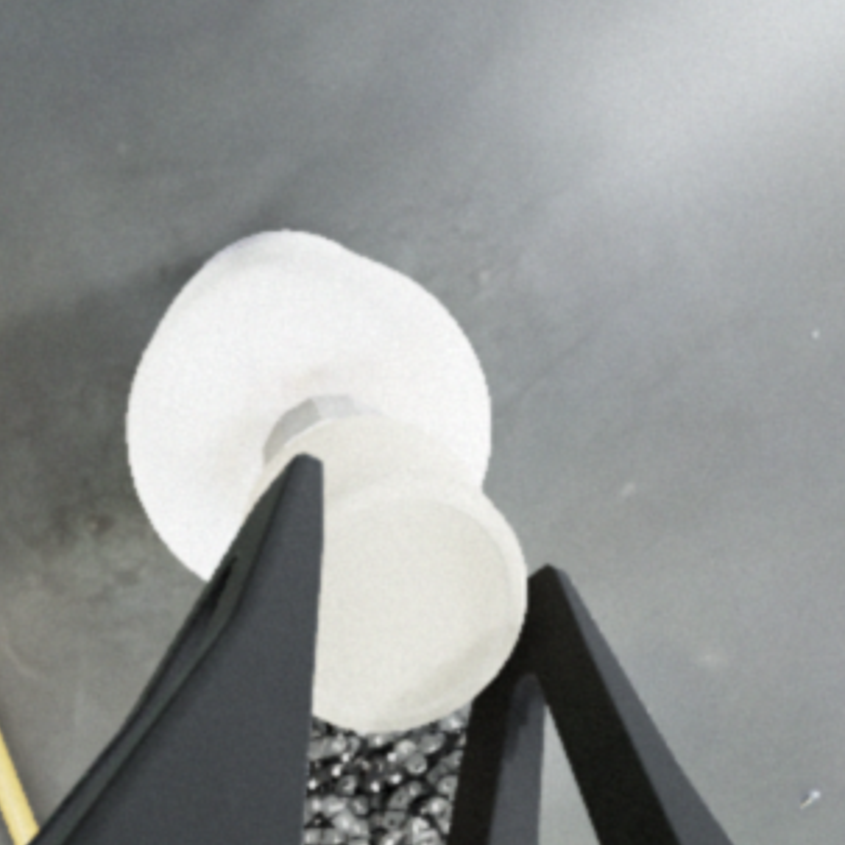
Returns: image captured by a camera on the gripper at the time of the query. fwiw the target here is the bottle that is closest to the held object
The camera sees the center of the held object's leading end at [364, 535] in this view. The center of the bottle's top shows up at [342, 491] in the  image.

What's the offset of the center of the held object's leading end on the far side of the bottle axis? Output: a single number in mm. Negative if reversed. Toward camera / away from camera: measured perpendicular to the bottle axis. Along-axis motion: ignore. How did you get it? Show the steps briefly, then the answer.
Leading end at [364, 535], bottle at [342, 491]
Gap along the axis ≈ 39.9 mm
Pushed straight on, it lands at [333, 457]
Its miss has a component of 34.4 px closer to the camera
Scale that way ≈ 4.48 px/mm
Offset = 34.4 / 4.48 = 7.7 mm
Final answer: -7.7

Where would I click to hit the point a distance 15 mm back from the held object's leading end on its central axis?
[383, 576]

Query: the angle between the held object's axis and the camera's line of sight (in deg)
25

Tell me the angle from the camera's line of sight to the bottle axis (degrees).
22

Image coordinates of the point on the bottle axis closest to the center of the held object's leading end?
[376, 577]
